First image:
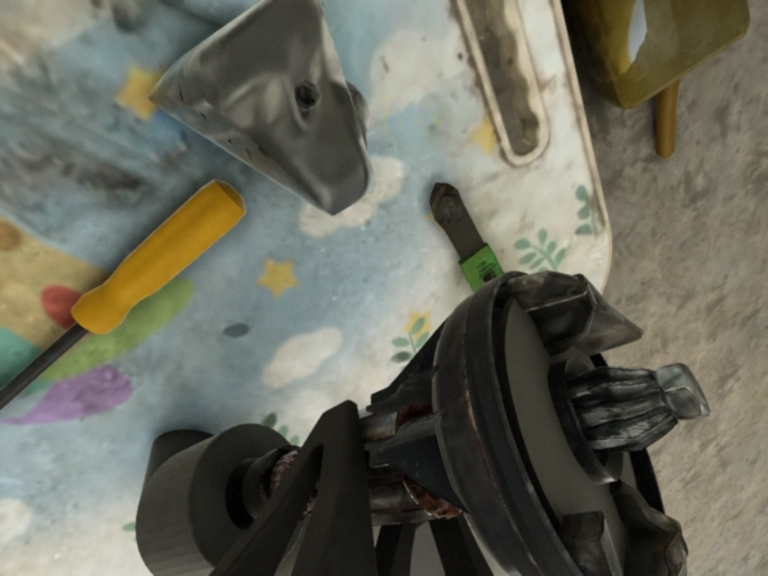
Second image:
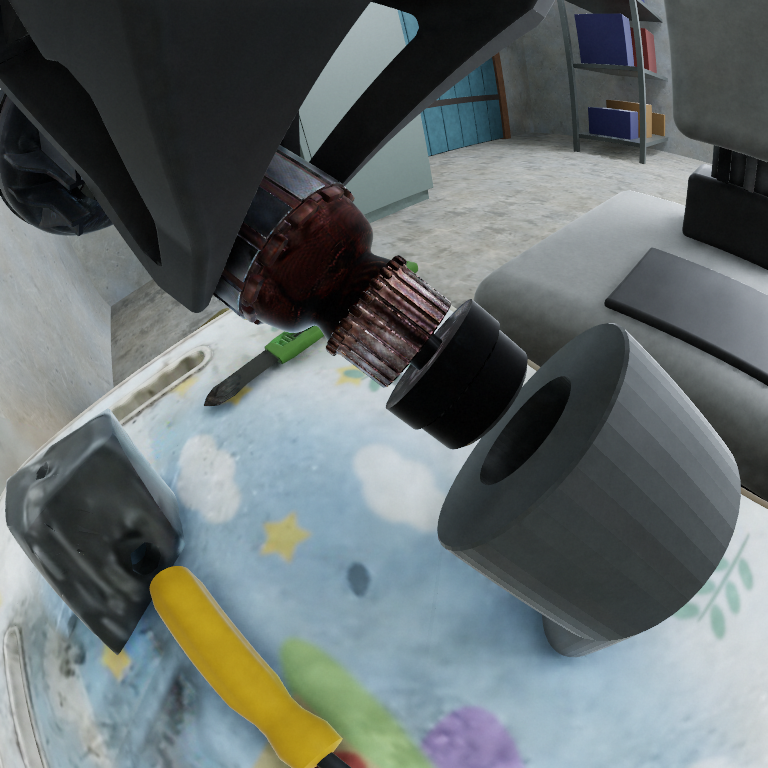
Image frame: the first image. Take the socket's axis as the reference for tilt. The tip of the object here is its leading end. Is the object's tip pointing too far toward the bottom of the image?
No

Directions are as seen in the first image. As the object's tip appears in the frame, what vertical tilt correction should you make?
Tip tilted down

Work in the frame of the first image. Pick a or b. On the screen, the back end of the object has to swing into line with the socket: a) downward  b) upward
b

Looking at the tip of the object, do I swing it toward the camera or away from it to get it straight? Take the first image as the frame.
Toward
